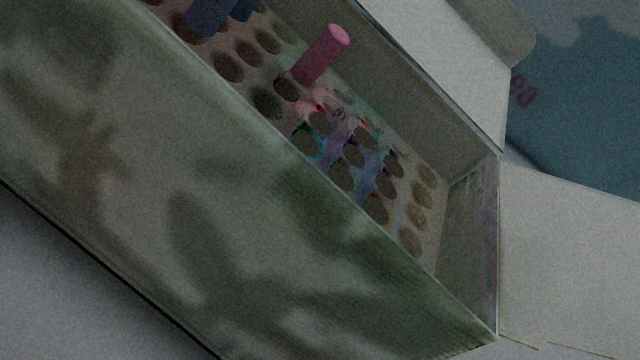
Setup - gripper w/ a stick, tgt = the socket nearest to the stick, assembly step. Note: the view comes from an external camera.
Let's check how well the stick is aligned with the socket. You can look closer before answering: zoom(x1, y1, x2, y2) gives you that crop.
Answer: zoom(160, 0, 260, 100)
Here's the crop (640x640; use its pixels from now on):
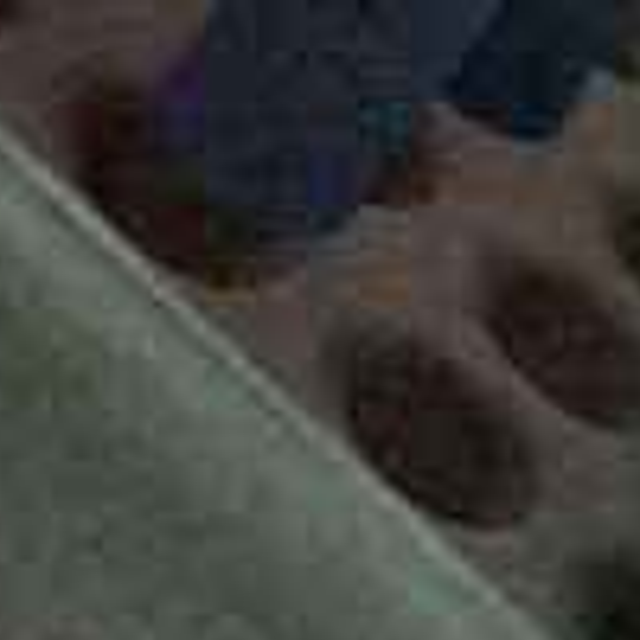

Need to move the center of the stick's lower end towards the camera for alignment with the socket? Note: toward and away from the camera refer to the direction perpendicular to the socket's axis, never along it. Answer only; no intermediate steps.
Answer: yes

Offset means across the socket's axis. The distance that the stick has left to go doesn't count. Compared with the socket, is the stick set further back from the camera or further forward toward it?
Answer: Further back

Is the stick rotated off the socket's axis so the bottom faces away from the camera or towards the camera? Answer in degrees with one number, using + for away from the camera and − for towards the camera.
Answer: -0.5

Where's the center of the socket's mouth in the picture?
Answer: (185, 205)

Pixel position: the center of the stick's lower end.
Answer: (257, 156)

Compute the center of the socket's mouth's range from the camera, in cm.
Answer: 12.3 cm

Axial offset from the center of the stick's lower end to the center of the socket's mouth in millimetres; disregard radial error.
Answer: 2 mm

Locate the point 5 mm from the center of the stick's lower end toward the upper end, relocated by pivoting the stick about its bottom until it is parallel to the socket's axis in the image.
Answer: (314, 62)

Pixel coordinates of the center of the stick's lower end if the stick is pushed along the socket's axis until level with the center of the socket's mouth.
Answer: (235, 191)

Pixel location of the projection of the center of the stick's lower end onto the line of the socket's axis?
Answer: (207, 169)
